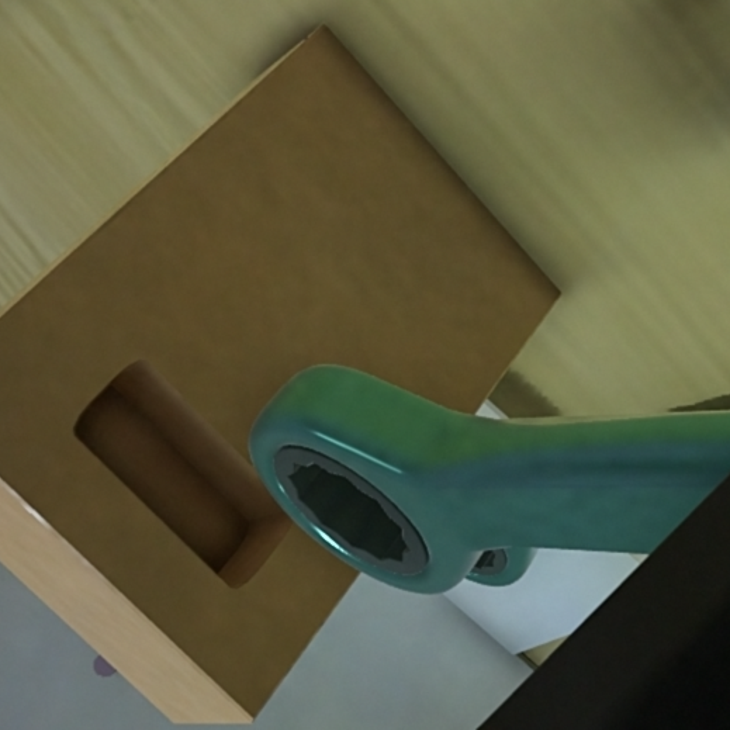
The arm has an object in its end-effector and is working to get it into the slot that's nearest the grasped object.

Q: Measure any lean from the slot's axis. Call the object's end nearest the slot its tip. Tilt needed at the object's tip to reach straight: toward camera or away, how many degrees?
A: Away, 2°
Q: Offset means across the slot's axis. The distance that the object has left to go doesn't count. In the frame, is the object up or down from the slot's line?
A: It's down from the line in the frame.
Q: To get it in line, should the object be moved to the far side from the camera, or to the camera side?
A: To the far side from the camera, 3.1 mm.
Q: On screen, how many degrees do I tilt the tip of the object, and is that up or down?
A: 9°, down
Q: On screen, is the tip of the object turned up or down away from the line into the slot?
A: up
